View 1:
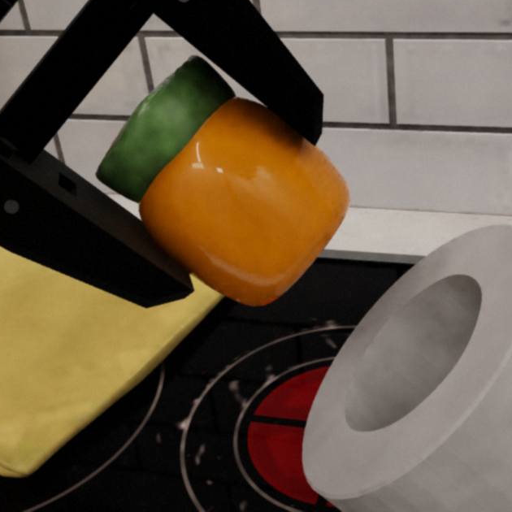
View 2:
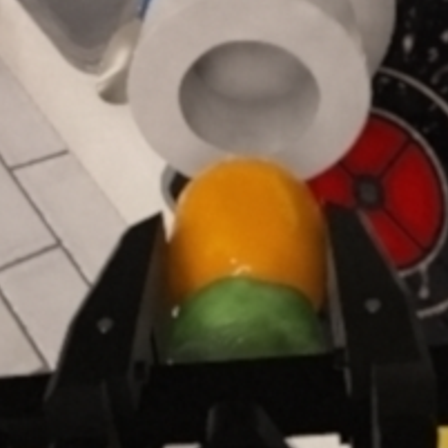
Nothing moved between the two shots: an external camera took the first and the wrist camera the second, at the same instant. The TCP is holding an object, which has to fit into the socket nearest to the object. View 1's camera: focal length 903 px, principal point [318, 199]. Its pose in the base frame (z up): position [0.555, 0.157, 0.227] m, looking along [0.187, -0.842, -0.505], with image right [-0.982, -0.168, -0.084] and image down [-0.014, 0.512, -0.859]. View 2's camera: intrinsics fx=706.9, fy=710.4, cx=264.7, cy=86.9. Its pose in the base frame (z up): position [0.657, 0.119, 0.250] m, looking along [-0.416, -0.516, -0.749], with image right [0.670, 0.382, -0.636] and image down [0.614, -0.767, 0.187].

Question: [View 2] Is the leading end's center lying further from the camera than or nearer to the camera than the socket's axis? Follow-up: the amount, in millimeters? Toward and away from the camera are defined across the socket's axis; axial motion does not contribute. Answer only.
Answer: further, 10.1 mm

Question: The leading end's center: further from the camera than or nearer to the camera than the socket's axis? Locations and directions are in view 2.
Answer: further

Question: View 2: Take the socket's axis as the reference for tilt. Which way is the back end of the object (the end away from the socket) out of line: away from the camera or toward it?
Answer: Away from the camera

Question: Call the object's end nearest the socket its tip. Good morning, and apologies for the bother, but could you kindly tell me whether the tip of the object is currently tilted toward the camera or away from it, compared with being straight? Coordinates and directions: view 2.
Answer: Toward

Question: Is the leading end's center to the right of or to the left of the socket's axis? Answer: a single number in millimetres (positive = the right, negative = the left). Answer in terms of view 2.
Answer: +0.7

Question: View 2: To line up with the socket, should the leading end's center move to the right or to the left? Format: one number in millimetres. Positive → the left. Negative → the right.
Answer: +0.7
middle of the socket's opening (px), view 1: [410, 350]
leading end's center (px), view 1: [309, 256]
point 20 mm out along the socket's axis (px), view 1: [341, 293]
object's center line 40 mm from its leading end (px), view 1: [166, 133]
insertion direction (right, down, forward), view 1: [0.74, 0.63, 0.24]
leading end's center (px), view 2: [248, 192]
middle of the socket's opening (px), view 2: [249, 100]
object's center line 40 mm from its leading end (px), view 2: [247, 335]
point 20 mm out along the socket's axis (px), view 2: [247, 144]
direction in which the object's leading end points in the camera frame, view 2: [-0.01, -0.67, 0.74]
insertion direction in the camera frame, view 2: [0.00, -0.56, 0.83]
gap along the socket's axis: 27.5 mm
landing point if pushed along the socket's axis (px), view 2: [250, 128]
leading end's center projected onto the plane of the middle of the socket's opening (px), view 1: [400, 332]
